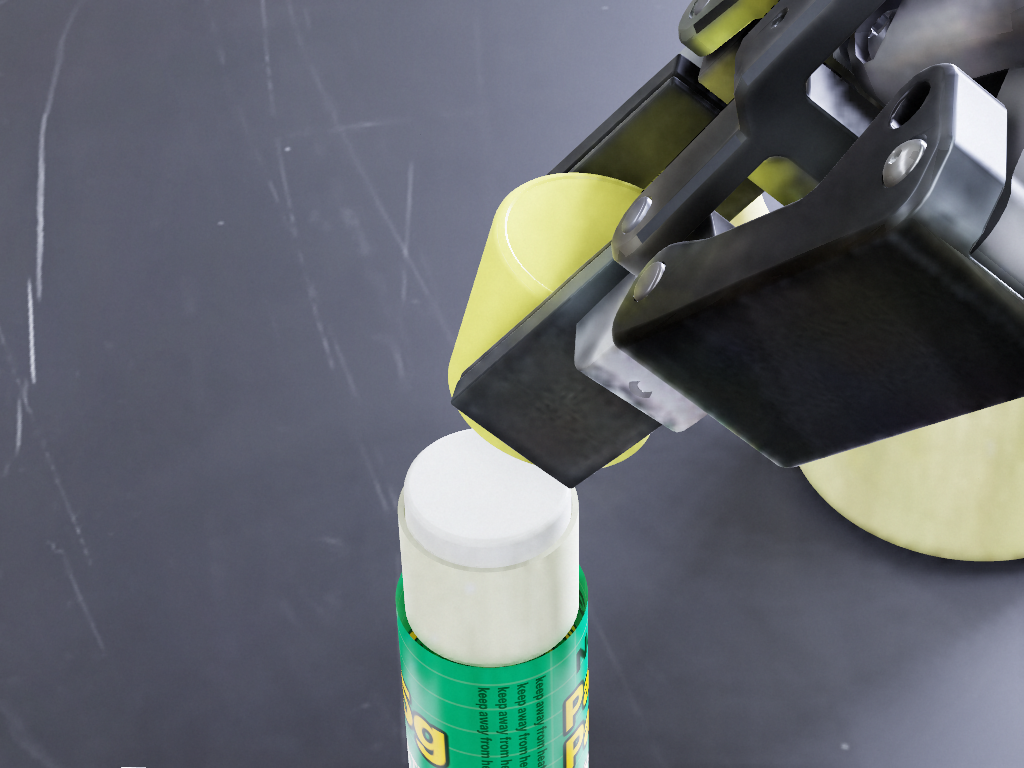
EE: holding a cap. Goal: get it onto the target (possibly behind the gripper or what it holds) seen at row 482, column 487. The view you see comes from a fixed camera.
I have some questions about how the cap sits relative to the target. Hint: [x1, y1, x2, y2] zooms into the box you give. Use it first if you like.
[210, 70, 800, 660]
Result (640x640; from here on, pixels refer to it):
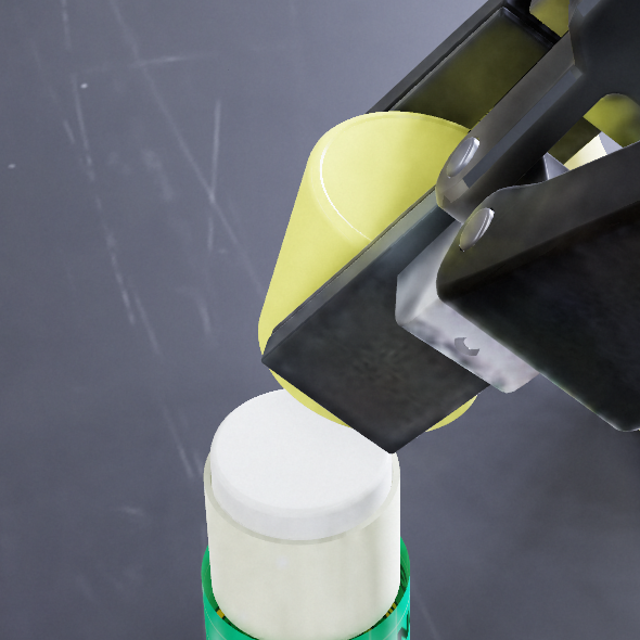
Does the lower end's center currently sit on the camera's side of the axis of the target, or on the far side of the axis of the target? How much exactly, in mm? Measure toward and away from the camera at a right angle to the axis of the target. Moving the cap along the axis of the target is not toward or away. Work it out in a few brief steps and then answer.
Lower end at (370, 349), target at (300, 447)
Gap along the axis ≈ 18.8 mm
Pushed straight on, it lands at (372, 450)
Its miss has a component of 5.6 px towards the camera
Scale that way ≈ 5.22 px/mm
Offset = 5.6 / 5.22 = 1.1 mm
So: 1.1 mm to the camera's side
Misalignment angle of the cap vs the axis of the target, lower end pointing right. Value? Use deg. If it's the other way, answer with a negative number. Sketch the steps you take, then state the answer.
Lower end at (370, 349)
20 mm back along its center line: (408, 240)
If it were straight, that would be at (369, 234)
The difference has a component of 39.1 px right
At about 7.94 px/mm, that's 39.1 / 7.94 = 4.9 mm
Its rear end leans asin(4.9 / 20) = 14° that way, so its lower end points left
So: -14
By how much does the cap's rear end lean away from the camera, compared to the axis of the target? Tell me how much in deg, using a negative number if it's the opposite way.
-2
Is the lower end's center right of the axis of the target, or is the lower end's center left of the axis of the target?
Right
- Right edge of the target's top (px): (392, 444)
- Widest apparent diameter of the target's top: 183 px
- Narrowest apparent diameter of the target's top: 128 px
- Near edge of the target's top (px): (301, 514)
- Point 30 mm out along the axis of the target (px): (293, 282)
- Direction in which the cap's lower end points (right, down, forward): [-0.22, 0.69, 0.68]
